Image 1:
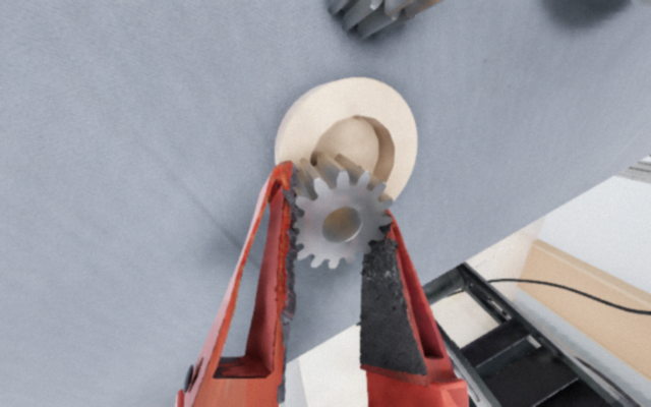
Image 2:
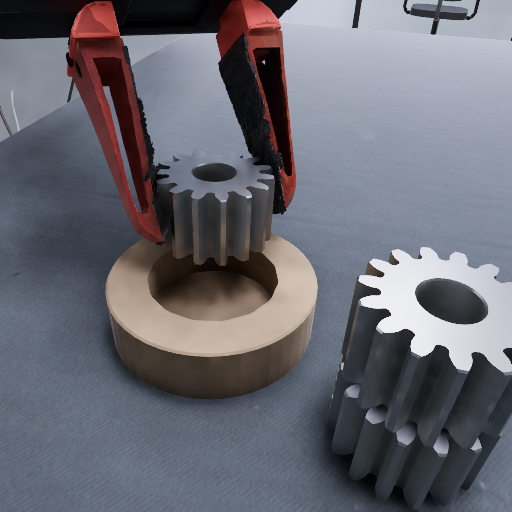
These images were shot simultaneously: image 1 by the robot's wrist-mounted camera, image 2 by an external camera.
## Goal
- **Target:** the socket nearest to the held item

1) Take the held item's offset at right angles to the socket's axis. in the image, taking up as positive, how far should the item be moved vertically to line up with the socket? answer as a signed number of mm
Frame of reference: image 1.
+12.1 mm
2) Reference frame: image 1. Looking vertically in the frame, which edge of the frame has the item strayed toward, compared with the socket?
The bottom edge
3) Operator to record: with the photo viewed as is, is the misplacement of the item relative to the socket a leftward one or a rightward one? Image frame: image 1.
Leftward
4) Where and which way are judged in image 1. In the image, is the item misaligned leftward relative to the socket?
Yes
